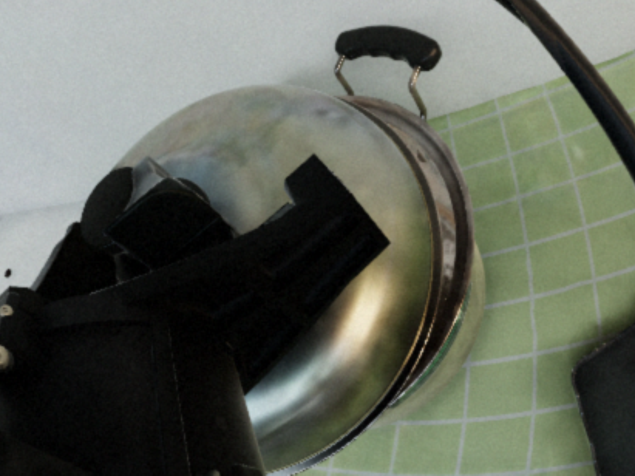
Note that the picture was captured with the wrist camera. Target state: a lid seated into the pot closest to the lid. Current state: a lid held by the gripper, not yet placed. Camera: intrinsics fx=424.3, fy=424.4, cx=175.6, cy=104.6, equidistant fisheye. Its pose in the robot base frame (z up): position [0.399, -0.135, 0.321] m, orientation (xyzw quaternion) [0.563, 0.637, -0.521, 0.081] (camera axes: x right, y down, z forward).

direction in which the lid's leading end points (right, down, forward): [0.63, 0.56, 0.54]
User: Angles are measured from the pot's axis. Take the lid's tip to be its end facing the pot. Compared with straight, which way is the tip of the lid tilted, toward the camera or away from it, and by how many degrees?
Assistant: Away from the camera, 7°
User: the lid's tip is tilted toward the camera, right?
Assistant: no
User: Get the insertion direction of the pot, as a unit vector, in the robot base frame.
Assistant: [0.00, 0.00, -1.00]
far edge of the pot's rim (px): (183, 201)
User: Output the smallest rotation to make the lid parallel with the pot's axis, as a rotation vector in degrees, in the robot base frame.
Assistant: [7, -2, 0]
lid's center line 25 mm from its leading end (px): (191, 252)
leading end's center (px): (221, 268)
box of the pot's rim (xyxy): [147, 99, 468, 444]
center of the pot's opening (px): (277, 252)
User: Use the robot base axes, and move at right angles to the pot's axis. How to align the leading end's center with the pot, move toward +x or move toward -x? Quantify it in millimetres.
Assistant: 24 mm -x
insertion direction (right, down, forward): [0.69, 0.57, 0.44]
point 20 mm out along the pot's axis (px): (258, 239)
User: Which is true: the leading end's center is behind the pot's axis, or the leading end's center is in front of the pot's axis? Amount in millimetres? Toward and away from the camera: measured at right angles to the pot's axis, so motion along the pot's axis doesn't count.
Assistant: 8 mm in front
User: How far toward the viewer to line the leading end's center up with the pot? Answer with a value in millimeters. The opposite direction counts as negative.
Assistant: -8
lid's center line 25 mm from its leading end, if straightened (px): (187, 249)
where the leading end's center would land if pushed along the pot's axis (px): (265, 291)
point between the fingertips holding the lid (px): (121, 205)
